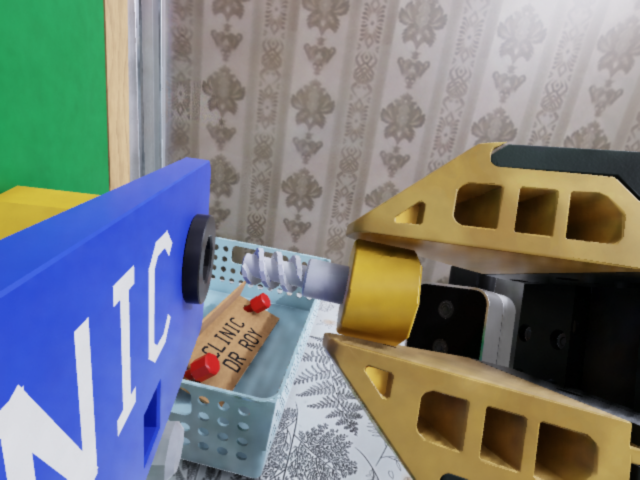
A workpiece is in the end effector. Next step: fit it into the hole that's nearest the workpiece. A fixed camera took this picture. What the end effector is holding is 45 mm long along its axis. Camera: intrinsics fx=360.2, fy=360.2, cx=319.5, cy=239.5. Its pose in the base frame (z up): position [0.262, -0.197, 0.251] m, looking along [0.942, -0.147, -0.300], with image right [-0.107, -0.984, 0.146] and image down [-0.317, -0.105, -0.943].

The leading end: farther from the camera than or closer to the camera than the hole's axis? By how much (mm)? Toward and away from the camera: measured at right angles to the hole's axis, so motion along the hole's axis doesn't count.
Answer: closer, 1 mm
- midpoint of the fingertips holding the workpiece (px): [338, 285]
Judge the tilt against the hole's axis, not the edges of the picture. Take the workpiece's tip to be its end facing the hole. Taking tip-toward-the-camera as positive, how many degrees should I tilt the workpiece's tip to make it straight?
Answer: 10 degrees
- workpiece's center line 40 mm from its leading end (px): [389, 294]
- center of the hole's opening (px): [207, 259]
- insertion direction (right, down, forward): [-0.98, -0.11, -0.15]
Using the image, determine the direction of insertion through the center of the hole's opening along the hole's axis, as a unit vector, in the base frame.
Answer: [0.00, 1.00, 0.00]
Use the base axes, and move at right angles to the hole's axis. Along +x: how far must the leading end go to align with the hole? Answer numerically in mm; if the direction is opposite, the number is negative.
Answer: 1
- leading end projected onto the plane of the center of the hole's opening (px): [207, 260]
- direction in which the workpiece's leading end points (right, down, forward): [-0.98, -0.21, 0.04]
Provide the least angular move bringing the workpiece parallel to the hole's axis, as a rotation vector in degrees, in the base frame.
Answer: [-2, 0, 12]
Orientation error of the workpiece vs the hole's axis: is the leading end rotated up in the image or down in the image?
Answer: up
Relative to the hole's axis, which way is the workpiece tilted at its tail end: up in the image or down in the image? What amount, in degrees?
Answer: down, 7°
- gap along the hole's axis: 10 mm
